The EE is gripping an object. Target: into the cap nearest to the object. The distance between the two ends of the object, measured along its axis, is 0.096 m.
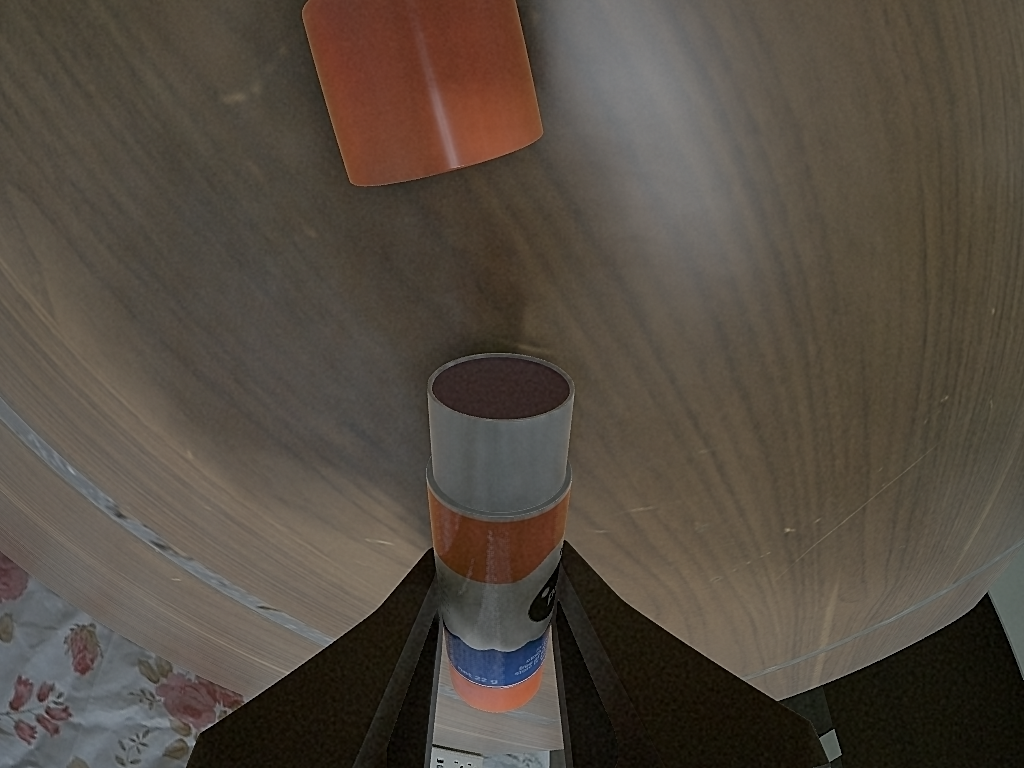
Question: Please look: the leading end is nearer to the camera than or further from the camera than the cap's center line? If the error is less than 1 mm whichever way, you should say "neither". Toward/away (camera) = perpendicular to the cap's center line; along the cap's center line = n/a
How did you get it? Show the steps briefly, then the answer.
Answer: Leading end at [501, 382], cap at [445, 151]
Gap along the axis ≈ 37.1 mm
Pushed straight in, it lands at [442, 159]
Its miss has a component of 7.9 px nearer to the camera
Scale that way ≈ 1.35 px/mm
Offset = 7.9 / 1.35 = 5.9 mm
=> nearer
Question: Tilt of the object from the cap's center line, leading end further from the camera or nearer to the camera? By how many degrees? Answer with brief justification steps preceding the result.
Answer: Leading end at [501, 382]
50 mm back along its center line: [497, 579]
If it were straight, that would be at [543, 540]
The difference has a component of 31.6 px nearer to the camera
At about 3.65 px/mm, that's 31.6 / 3.65 = 8.7 mm
Its back end leans asin(8.7 / 50) = 10° that way, so its leading end points further from the camera
=> further, 10°
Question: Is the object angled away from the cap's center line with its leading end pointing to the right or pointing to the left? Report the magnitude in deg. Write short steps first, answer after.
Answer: Leading end at [501, 382]
50 mm back along its center line: [497, 579]
If it were straight, that would be at [543, 540]
The difference has a component of 53.0 px to the left
At about 4.31 px/mm, that's 53.0 / 4.31 = 12.3 mm
Its back end leans asin(12.3 / 50) = 14° that way, so its leading end points to the right
=> right, 14°
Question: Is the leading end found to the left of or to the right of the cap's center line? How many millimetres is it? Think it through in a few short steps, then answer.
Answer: Leading end at [501, 382], cap at [445, 151]
Gap along the axis ≈ 37.1 mm
Pushed straight in, it lands at [442, 159]
Its miss has a component of 4.4 px to the left
Scale that way ≈ 7.61 px/mm
Offset = 4.4 / 7.61 = 0.6 mm
=> left, 0.6 mm
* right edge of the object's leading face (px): [572, 379]
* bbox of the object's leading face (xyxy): [427, 352, 574, 421]
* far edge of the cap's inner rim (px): [441, 138]
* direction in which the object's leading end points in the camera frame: [0.03, -0.89, -0.46]
